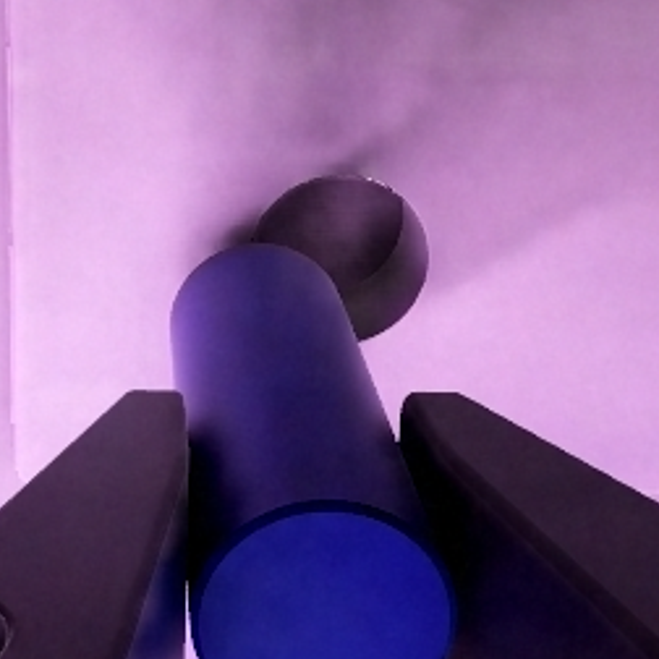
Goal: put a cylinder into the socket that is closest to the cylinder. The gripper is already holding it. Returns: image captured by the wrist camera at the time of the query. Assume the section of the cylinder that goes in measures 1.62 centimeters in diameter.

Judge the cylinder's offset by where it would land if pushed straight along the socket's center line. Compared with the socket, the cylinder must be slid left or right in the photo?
Right

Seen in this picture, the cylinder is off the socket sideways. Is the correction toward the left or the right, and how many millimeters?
Toward the right, 8.9 mm

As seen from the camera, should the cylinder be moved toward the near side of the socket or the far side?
near

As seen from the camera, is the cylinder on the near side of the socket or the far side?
far
